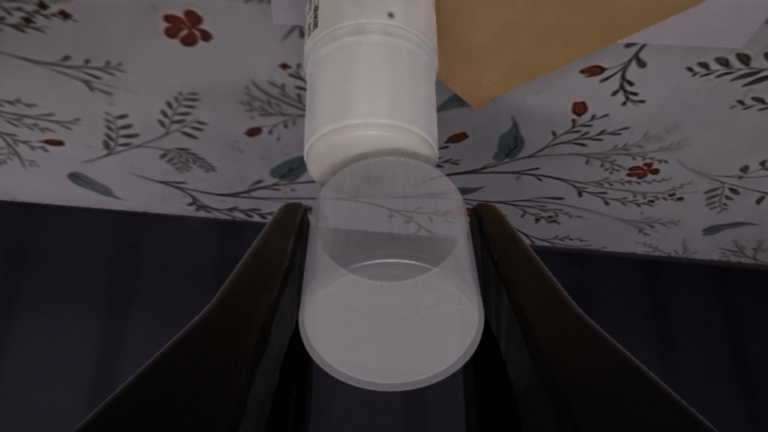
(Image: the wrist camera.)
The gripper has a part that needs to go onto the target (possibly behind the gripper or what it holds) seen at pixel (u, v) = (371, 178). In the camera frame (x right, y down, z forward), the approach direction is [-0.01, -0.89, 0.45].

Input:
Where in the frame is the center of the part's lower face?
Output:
(389, 224)

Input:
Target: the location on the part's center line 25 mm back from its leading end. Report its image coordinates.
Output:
(391, 329)

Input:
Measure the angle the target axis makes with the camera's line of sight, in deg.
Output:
60°

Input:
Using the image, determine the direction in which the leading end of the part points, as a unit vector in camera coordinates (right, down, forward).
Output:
[-0.01, -0.56, 0.83]

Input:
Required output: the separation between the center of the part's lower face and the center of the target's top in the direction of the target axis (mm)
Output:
8.6 mm

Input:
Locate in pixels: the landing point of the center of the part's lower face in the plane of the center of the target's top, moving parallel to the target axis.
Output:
(388, 179)

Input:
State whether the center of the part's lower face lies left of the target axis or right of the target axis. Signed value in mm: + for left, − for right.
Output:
-3.0

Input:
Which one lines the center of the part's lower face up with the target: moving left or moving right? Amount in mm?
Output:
Left, 3.0 mm

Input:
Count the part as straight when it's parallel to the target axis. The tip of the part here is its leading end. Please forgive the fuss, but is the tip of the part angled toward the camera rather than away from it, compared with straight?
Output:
No

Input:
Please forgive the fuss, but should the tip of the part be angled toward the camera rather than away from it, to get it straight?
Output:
Yes

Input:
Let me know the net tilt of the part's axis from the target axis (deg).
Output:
29°
